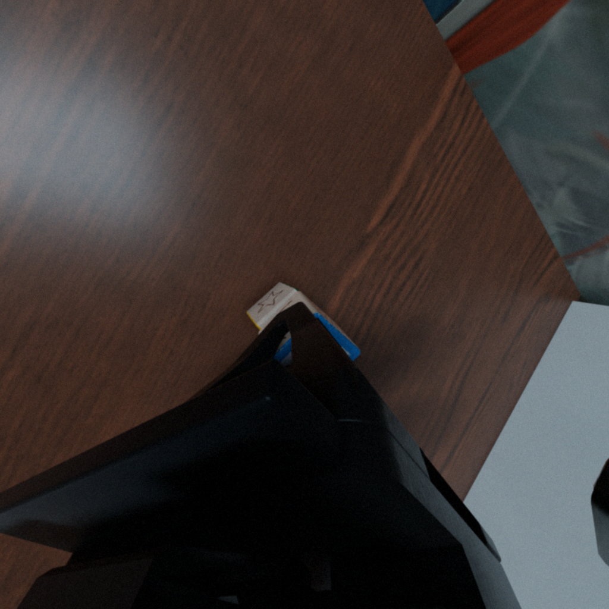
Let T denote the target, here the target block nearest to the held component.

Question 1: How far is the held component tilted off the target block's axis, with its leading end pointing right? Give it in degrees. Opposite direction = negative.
9
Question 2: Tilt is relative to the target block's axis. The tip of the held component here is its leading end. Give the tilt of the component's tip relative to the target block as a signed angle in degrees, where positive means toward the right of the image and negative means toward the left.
+9°
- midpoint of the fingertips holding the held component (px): (310, 333)
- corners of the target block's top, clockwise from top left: (255, 326), (297, 287), (325, 324), (289, 360)
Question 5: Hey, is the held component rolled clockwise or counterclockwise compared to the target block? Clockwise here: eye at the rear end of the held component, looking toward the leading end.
counterclockwise
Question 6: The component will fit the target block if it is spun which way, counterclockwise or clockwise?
clockwise
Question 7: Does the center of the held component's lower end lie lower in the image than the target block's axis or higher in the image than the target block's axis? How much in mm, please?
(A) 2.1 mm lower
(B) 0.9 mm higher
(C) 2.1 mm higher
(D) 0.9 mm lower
C
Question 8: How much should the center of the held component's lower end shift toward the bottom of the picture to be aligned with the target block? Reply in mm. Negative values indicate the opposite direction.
2.1
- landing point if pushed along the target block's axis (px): (290, 321)
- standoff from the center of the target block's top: 11.5 mm
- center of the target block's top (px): (292, 325)
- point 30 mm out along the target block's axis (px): (316, 344)
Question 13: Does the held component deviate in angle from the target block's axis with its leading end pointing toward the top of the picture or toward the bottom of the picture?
up
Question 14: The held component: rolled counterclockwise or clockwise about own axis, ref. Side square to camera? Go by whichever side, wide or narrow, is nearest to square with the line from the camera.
counterclockwise
